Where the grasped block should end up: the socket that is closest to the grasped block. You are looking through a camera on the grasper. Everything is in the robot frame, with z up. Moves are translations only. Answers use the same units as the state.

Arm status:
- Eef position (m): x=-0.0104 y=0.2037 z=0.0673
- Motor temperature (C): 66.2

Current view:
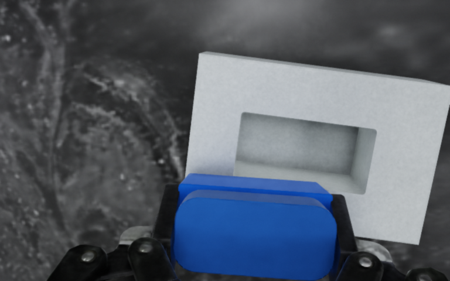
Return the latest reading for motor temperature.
66.2 C

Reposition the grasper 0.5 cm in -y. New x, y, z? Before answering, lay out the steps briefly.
Now at x=-0.0104 y=0.2037 z=0.0673
Move by x=0.0000 y=-0.0050 z=0.0000
x: -0.0104 + 0.0000 = -0.0104
y: 0.2037 - 0.0050 = 0.1987
z: 0.0673 + 0.0000 = 0.0673
=> x=-0.0104 y=0.1987 z=0.0673
